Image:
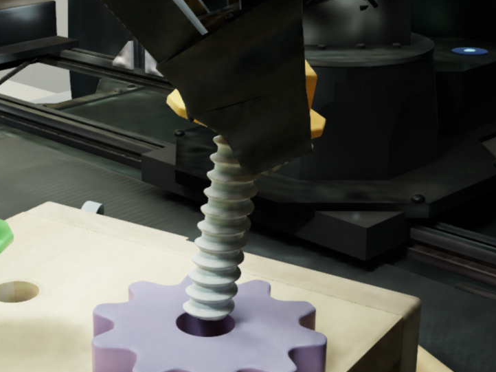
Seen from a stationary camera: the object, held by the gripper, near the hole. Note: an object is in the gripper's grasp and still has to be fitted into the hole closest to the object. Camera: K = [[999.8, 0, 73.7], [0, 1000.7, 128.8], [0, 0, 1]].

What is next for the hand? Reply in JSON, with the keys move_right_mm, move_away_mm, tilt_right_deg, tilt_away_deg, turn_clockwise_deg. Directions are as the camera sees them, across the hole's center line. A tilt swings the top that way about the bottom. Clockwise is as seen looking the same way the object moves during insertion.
{"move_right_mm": 0.0, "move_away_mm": -0.3, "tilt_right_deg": -10, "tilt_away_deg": -1, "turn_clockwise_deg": 0}
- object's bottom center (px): (205,312)
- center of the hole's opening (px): (205,322)
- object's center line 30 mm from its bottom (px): (229,189)
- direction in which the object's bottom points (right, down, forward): [-0.14, 0.95, 0.28]
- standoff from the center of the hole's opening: 2.3 mm
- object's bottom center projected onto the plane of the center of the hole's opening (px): (205,321)
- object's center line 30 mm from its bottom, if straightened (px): (205,188)
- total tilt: 10°
